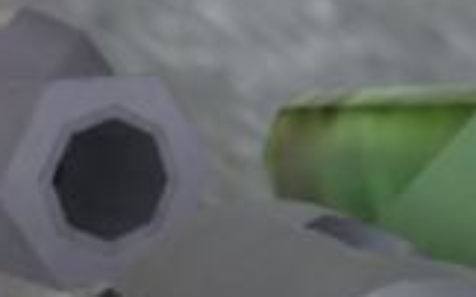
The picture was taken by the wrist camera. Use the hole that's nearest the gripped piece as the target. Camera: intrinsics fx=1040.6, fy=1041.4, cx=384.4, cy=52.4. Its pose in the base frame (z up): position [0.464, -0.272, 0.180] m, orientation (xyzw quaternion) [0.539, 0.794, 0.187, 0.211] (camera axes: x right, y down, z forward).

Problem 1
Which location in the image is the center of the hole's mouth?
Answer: (112, 179)
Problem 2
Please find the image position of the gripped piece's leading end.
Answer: (305, 156)
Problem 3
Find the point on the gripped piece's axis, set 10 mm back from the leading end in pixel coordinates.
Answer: (375, 159)
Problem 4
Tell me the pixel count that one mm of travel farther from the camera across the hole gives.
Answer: 7.7
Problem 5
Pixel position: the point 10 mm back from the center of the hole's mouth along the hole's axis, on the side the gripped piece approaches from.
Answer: (150, 183)
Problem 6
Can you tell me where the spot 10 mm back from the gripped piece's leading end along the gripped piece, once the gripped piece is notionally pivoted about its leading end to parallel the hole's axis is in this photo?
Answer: (369, 159)
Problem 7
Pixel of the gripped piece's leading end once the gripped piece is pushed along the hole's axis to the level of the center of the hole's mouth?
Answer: (142, 147)
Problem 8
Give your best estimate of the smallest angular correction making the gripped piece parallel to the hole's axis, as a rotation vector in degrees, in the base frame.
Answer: [3, 2, 2]
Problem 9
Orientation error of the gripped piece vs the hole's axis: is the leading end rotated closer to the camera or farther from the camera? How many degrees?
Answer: 4 degrees closer
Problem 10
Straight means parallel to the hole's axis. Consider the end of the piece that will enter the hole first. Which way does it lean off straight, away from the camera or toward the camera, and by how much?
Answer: Toward the camera, 4°
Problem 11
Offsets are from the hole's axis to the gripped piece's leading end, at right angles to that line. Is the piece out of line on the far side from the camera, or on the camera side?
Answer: On the far side from the camera, 3.6 mm.
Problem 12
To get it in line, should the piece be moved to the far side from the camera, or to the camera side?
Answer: To the camera side, 3.6 mm.
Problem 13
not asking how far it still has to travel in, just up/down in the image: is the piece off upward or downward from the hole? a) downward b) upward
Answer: b
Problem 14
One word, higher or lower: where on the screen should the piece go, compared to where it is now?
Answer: lower
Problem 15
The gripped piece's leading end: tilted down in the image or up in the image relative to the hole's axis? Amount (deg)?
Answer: 1 degree down
